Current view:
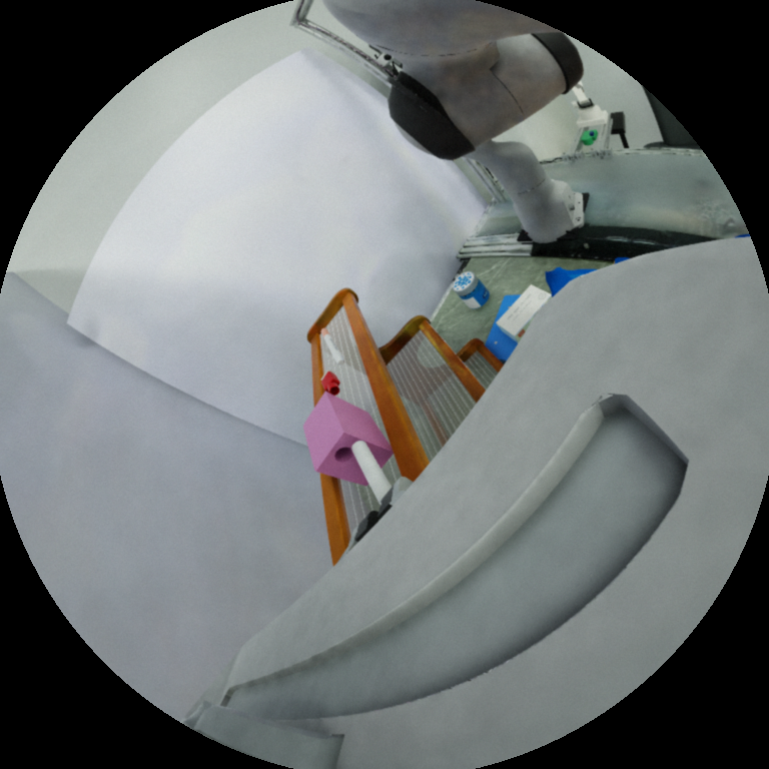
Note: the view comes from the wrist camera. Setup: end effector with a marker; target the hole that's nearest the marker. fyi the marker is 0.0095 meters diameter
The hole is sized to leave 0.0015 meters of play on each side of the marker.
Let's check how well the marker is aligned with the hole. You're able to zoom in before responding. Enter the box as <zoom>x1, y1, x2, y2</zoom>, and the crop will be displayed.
<zoom>300, 400, 410, 510</zoom>
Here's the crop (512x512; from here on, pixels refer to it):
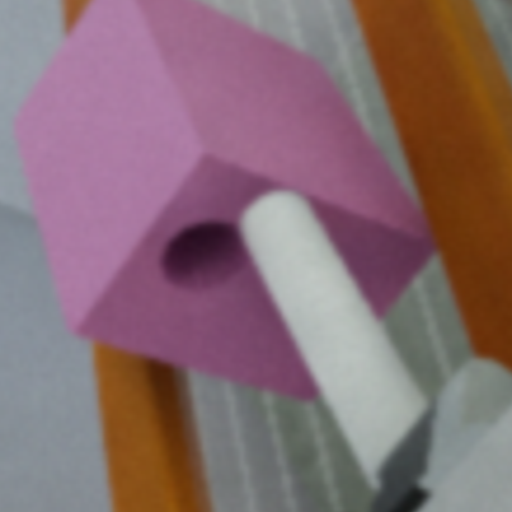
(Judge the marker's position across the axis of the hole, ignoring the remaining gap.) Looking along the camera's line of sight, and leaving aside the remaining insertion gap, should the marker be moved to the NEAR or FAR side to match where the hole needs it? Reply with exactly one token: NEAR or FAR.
FAR
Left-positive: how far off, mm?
-10.6 mm
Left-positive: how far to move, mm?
10.6 mm
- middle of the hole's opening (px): (205, 256)
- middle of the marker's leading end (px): (275, 220)
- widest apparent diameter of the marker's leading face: 72 px
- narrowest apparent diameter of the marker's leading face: 53 px
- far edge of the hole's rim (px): (220, 285)
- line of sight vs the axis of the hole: 43 degrees
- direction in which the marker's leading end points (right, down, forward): [-0.39, -0.42, 0.82]
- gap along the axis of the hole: 6.8 mm
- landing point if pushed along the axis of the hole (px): (259, 190)
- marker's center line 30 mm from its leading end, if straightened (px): (359, 377)
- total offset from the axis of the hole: 12.7 mm
